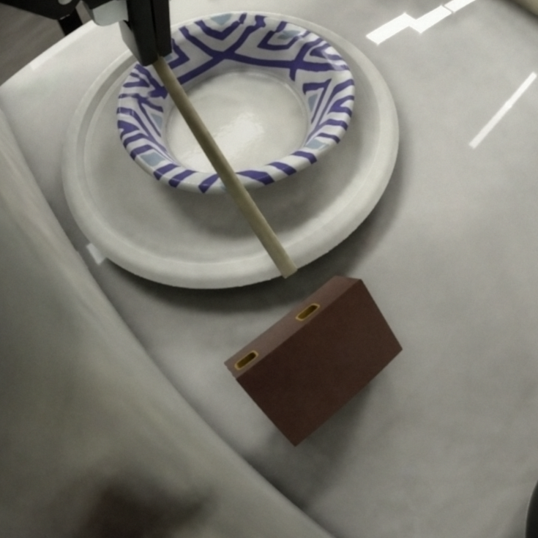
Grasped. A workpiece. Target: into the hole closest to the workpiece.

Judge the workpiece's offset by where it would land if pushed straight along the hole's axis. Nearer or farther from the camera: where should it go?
nearer

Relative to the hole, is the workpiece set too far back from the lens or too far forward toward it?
Too far back from the lens, 4.0 mm.

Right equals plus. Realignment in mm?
-2.8 mm

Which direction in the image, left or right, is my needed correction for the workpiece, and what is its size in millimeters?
Left, 2.8 mm
